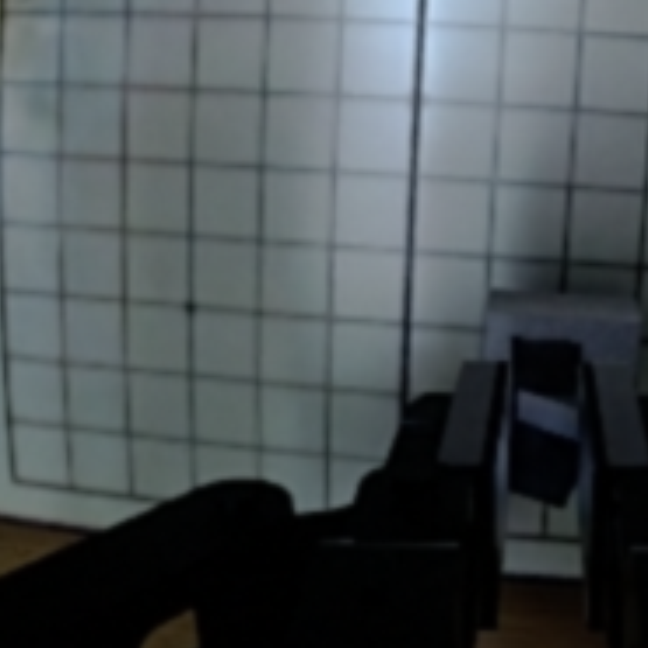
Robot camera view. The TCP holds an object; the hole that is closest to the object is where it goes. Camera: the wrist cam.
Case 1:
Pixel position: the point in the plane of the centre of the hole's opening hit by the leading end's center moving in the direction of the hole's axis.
(544, 374)
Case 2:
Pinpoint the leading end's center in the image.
(541, 433)
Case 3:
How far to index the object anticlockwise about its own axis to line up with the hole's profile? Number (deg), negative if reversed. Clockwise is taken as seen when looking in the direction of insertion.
17
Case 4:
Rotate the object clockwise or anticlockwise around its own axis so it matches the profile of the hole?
Anticlockwise
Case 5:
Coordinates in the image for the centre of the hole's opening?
(545, 373)
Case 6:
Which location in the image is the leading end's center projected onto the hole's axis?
(542, 431)
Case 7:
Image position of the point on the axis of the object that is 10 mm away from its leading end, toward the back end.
(541, 463)
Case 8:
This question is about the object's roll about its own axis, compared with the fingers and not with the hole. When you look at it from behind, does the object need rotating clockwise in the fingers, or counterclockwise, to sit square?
counterclockwise
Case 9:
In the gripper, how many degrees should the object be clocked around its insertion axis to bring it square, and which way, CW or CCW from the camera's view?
20° CCW
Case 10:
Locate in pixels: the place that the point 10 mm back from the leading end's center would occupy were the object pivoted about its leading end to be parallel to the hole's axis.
(539, 458)
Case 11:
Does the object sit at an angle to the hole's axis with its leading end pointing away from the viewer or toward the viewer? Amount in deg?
Toward, 5 deg
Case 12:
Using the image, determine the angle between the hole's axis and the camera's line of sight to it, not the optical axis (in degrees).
17 deg
